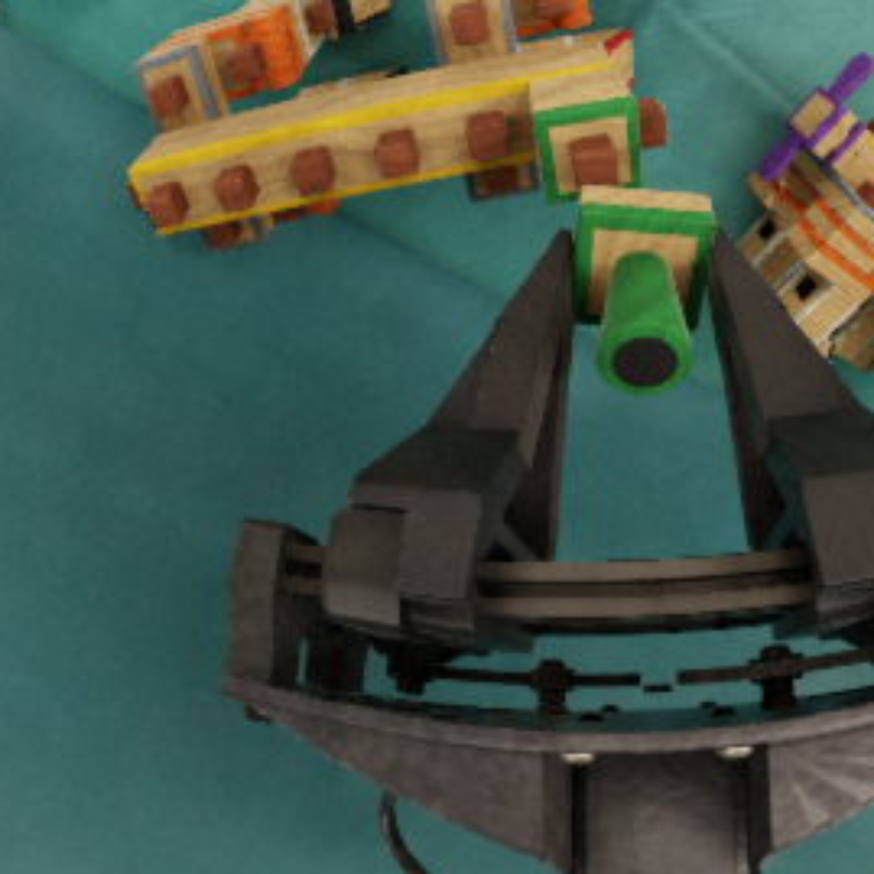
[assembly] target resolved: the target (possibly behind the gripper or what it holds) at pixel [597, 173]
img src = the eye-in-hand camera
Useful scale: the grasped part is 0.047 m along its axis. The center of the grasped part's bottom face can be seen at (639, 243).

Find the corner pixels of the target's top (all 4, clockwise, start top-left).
(573, 158), (616, 150), (620, 187), (579, 195)
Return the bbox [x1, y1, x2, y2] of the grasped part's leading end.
[574, 182, 709, 299]
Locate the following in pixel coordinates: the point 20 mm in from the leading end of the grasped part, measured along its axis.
(641, 286)
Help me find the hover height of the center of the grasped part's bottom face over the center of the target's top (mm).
32.9
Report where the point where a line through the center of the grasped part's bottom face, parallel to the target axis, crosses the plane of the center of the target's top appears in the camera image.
(614, 180)
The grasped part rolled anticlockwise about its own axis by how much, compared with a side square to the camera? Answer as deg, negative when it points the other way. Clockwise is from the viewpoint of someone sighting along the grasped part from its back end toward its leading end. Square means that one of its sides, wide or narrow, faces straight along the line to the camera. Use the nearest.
-9
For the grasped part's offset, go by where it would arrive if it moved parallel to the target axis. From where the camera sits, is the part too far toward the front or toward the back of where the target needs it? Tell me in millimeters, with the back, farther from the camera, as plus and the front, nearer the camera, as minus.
+4.4 mm
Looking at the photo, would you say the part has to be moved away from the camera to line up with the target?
No
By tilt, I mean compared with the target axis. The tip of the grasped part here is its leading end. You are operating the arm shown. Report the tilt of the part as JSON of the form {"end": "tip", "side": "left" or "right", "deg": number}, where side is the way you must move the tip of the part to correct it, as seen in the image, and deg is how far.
{"end": "tip", "side": "left", "deg": 9}
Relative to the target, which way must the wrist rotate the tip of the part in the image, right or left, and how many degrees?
Left, 9 degrees
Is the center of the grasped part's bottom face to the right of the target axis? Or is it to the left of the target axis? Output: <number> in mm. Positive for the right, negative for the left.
3.8
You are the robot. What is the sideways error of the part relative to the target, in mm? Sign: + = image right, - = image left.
+3.8 mm
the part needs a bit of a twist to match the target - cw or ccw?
ccw
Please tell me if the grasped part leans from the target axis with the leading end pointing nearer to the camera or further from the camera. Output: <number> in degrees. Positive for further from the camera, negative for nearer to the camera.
10
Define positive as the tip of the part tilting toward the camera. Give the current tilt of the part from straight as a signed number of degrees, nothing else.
-10
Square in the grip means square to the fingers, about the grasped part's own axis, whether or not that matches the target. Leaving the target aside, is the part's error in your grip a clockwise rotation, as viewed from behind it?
Yes
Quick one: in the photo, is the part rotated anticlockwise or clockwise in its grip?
It's rotated clockwise in its grip.
